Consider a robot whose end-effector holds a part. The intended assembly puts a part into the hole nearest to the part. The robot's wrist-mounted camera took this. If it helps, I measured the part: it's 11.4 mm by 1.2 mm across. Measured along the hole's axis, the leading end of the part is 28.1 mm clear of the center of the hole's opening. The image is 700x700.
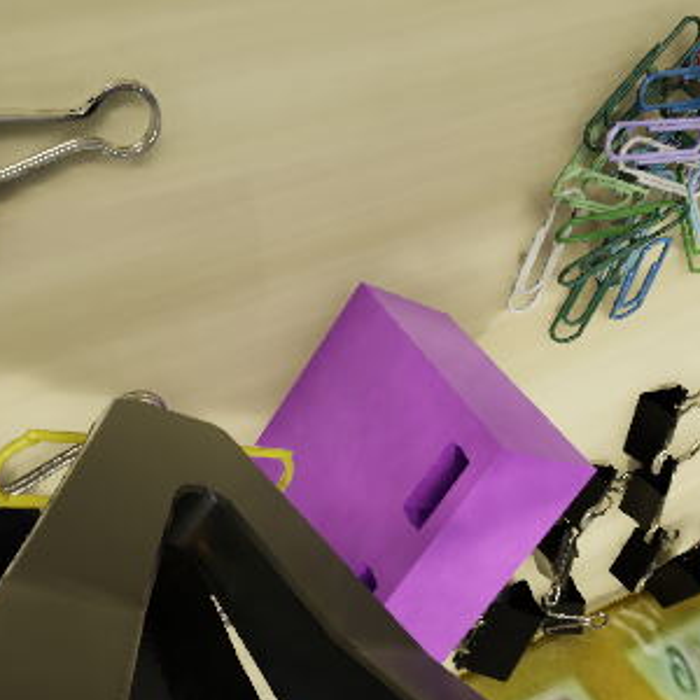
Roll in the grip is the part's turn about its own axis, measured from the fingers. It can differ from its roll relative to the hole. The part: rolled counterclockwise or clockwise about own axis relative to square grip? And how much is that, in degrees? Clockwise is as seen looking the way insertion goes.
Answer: counterclockwise, 3°
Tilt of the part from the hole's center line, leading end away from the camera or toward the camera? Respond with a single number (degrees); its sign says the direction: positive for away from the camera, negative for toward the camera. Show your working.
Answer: Leading end at (287, 483)
30 mm back along its center line: (89, 476)
If it were straight, that would be at (80, 456)
The difference has a component of 10.9 px toward the camera
At about 3.61 px/mm, that's 10.9 / 3.61 = 3.0 mm
Its back end leans asin(3.0 / 30) = 6° that way, so its leading end points away from the camera
Final answer: 6
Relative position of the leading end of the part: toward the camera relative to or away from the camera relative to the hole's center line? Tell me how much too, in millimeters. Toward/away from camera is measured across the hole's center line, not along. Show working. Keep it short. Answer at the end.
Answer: Leading end at (287, 483), hole at (435, 485)
Gap along the axis ≈ 28.1 mm
Pushed straight in, it lands at (422, 501)
Its miss has a component of 10.8 px away from the camera
Scale that way ≈ 4.65 px/mm
Offset = 10.8 / 4.65 = 2.3 mm
Final answer: away, 2.3 mm
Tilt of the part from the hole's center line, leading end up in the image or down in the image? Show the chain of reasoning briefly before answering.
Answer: Leading end at (287, 483)
30 mm back along its center line: (89, 476)
If it were straight, that would be at (80, 456)
The difference has a component of 17.5 px down in the image
At about 9.52 px/mm, that's 17.5 / 9.52 = 1.8 mm
Its back end leans asin(1.8 / 30) = 3° that way, so its leading end points up in the image
Final answer: up
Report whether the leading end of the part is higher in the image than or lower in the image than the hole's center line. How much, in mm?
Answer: lower, 2.8 mm
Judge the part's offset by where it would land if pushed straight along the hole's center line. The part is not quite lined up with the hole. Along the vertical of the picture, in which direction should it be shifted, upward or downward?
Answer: Upward
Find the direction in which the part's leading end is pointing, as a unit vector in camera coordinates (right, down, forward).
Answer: [0.67, 0.27, 0.69]
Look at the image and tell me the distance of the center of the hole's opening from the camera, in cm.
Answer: 12.4 cm
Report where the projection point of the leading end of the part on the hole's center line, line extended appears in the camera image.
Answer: (300, 464)
